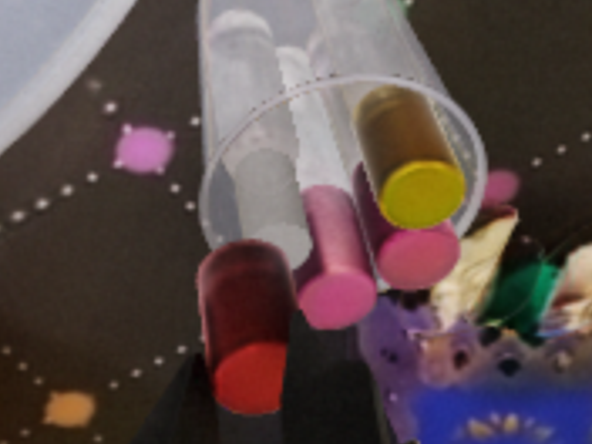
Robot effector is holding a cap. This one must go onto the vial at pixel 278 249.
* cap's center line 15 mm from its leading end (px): (255, 341)
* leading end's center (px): (243, 273)
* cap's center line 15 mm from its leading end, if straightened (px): (254, 341)
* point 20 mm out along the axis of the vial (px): (295, 335)
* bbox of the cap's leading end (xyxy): [197, 238, 289, 307]
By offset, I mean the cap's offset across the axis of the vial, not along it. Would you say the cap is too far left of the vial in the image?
Yes
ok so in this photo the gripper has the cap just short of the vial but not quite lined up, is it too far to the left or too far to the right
too far to the left
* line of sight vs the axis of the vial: 46°
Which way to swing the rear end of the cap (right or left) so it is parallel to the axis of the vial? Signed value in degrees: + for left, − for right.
1
